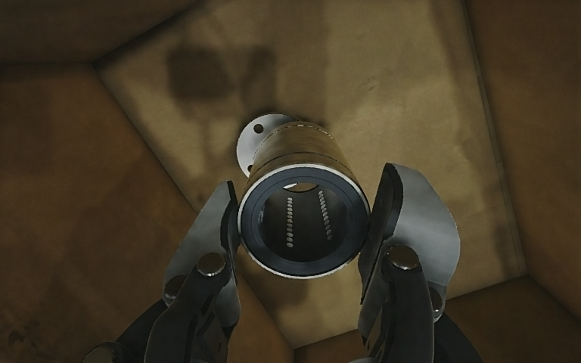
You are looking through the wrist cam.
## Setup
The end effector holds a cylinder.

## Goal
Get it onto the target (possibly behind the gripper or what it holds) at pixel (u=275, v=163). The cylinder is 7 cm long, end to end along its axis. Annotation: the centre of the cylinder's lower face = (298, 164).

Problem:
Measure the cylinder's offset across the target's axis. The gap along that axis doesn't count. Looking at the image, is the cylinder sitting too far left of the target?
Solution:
No
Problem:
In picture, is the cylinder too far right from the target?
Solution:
Yes
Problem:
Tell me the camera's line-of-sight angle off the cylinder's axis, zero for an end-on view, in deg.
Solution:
20
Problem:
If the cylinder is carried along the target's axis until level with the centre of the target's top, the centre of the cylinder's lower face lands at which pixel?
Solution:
(298, 158)
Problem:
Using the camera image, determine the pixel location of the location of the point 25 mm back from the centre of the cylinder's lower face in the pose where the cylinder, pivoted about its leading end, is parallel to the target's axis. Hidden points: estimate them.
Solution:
(300, 180)
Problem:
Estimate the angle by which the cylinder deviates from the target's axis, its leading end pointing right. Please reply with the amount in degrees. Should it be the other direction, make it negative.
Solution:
0
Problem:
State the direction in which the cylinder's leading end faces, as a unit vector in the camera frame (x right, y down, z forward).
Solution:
[0.00, -0.39, 0.92]
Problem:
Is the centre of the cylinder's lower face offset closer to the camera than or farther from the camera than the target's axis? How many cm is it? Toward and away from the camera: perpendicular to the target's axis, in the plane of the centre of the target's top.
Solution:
0.39 cm closer
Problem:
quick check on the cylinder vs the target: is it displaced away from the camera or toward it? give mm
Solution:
toward the camera, 3.9 mm
